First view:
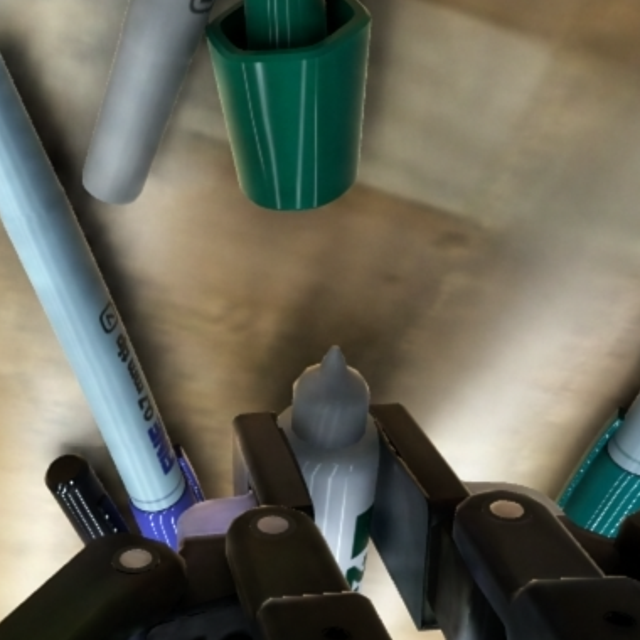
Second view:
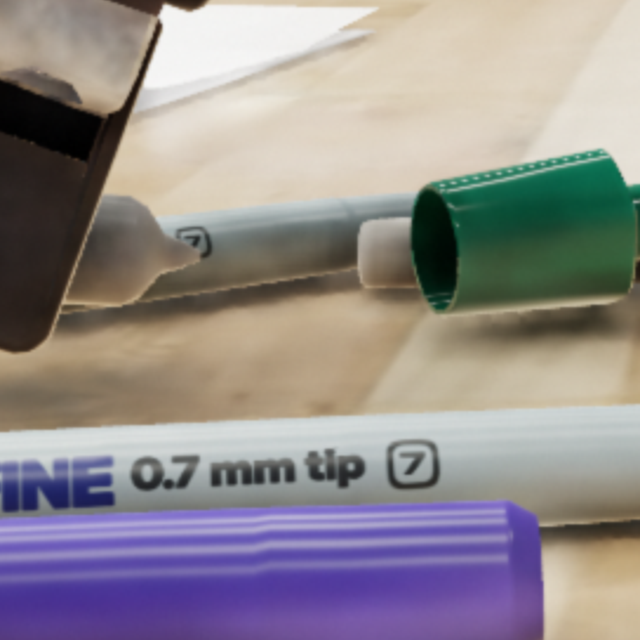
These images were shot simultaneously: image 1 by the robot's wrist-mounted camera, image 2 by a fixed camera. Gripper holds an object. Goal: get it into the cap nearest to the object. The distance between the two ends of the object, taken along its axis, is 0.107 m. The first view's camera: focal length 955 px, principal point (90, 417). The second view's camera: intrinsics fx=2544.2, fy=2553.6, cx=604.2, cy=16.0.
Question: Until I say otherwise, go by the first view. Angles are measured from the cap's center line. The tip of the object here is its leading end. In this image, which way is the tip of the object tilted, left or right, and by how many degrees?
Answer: Right, 7 degrees
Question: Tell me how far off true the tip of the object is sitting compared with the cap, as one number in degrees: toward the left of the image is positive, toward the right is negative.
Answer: -7°
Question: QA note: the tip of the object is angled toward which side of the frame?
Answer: Right
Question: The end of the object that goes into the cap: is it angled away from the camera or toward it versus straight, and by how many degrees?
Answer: Away from the camera, 11°
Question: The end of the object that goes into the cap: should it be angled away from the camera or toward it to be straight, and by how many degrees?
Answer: Toward the camera, 11°
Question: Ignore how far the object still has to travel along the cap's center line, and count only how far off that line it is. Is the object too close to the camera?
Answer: Yes.
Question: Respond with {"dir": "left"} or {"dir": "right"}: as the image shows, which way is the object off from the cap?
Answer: {"dir": "right"}
